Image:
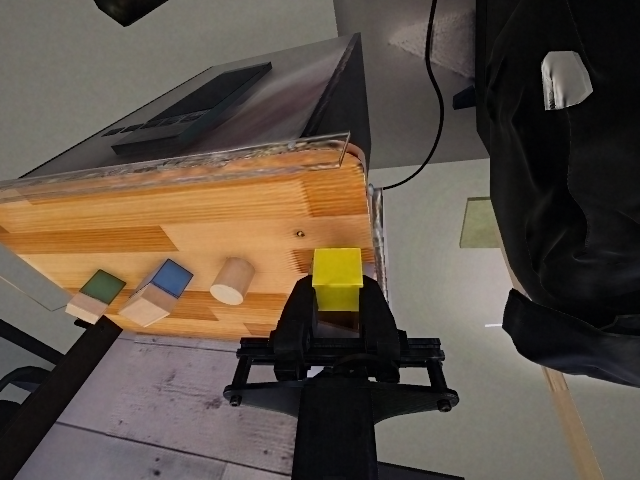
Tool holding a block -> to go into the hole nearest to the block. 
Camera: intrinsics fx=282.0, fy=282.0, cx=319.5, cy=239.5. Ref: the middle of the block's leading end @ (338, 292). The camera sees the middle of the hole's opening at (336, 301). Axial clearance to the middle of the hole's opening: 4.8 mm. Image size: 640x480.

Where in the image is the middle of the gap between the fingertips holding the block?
(337, 288)

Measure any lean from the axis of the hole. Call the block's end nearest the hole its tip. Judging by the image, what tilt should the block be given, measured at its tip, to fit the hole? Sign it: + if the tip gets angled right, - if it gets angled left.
-13°

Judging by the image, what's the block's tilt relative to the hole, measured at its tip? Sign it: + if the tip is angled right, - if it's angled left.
13°

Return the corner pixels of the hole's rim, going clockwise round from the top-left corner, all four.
(317, 276), (362, 287), (357, 330), (307, 317)

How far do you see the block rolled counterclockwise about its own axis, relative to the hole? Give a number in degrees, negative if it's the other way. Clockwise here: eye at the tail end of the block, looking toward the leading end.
8

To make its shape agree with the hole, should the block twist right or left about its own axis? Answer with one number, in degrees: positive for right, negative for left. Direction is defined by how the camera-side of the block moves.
-8

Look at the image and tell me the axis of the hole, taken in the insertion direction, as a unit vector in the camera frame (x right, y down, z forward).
[-0.15, 0.68, 0.72]

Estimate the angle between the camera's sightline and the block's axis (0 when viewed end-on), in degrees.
35

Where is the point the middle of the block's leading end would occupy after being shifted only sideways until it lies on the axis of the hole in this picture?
(337, 297)

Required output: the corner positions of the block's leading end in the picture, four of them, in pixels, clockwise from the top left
(317, 275), (359, 274), (361, 312), (315, 312)

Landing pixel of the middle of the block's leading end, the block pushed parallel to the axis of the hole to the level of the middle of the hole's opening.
(337, 296)

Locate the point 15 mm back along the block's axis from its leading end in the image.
(337, 278)

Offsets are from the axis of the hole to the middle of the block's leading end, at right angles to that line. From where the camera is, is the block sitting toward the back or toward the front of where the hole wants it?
back

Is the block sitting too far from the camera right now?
Yes
